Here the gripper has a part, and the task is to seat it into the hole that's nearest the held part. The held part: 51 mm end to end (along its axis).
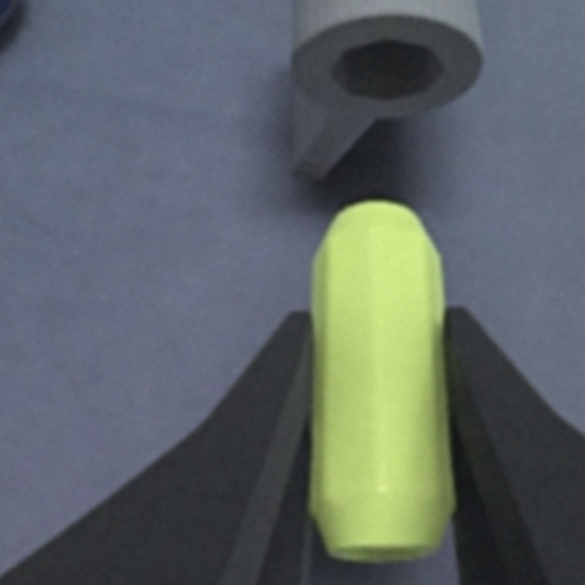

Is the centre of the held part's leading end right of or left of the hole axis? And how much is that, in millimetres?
3.0 mm left

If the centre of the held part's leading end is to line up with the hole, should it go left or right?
Right

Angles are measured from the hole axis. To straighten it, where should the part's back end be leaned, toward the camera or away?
It should be leaned away from the camera.

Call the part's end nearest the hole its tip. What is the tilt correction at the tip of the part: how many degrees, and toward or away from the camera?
12° toward the camera
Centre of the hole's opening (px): (387, 71)
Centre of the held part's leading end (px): (375, 225)
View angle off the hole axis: 58°
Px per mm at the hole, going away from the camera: 3.1

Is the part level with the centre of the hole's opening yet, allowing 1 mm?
No
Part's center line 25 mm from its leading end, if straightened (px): (380, 381)
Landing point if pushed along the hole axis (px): (370, 71)
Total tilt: 12°
